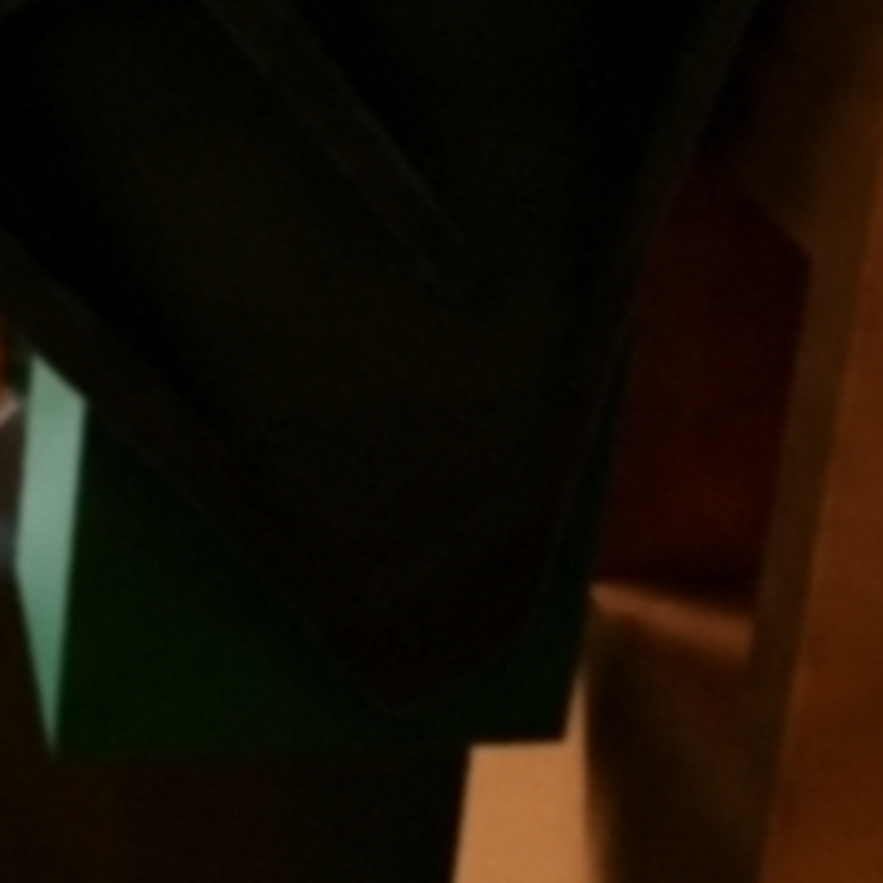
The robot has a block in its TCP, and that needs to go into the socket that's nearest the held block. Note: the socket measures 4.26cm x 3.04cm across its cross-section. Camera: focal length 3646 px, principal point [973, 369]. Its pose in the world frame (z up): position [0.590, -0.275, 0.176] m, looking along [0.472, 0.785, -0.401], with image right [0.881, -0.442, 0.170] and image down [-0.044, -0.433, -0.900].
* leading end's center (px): [563, 449]
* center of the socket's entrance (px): [690, 433]

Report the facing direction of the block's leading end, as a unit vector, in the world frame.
[0.99, -0.12, 0.00]
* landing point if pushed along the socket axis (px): [659, 443]

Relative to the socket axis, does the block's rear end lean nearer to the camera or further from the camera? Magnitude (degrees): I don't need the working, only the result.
6° further

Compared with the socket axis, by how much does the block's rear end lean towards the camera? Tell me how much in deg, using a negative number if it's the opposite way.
-6

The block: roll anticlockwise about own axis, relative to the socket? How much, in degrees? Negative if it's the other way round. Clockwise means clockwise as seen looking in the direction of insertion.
-6
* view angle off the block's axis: 75°

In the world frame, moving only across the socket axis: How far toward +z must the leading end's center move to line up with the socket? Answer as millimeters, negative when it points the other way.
3.4

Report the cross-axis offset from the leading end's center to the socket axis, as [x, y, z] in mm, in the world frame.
[0.0, -5.1, 3.4]
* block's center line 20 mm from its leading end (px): [305, 449]

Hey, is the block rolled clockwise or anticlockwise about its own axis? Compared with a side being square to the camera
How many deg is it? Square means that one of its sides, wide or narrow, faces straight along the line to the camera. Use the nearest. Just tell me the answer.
32° clockwise
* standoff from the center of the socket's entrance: 8.1 mm

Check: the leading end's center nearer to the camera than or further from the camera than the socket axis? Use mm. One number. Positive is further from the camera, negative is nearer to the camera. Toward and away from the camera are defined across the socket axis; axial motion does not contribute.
6.1

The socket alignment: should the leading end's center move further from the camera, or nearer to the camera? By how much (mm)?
6.1 mm nearer

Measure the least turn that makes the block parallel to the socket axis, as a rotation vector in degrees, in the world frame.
[0, 0, 7]

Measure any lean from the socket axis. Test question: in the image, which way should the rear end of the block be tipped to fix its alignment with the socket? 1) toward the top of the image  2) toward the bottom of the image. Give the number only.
2

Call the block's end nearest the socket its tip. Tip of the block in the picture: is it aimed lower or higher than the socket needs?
lower
